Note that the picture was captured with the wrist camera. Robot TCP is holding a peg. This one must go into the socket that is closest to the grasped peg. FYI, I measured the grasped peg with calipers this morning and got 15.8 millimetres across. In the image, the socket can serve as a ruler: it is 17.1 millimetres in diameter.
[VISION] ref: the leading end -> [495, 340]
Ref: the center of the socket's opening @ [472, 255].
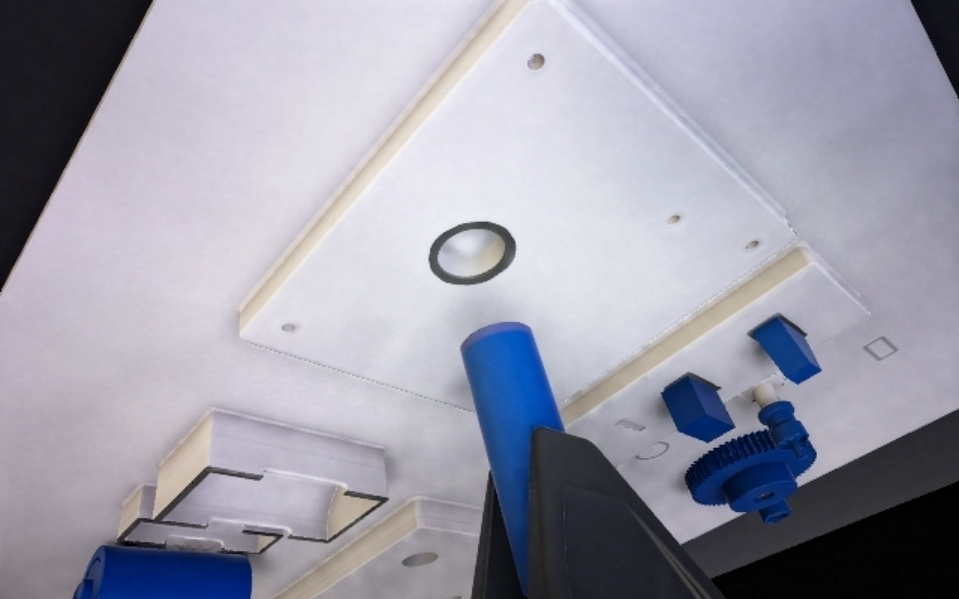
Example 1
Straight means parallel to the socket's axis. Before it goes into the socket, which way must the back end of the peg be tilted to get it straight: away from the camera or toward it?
The back end must be tilted 9.2° toward the camera.

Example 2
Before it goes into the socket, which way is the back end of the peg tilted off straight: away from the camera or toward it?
The back end is tilted 9.2° away from the camera.

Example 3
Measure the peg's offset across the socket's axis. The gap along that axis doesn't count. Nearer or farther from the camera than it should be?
nearer

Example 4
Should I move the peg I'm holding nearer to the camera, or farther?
I should move it farther.
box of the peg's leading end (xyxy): [459, 320, 531, 358]
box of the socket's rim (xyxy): [437, 229, 505, 278]
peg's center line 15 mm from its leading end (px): [514, 404]
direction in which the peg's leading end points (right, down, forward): [-0.24, -0.83, 0.51]
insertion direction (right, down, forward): [-0.20, -0.74, 0.64]
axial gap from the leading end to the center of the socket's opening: 30 mm
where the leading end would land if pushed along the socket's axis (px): [469, 244]
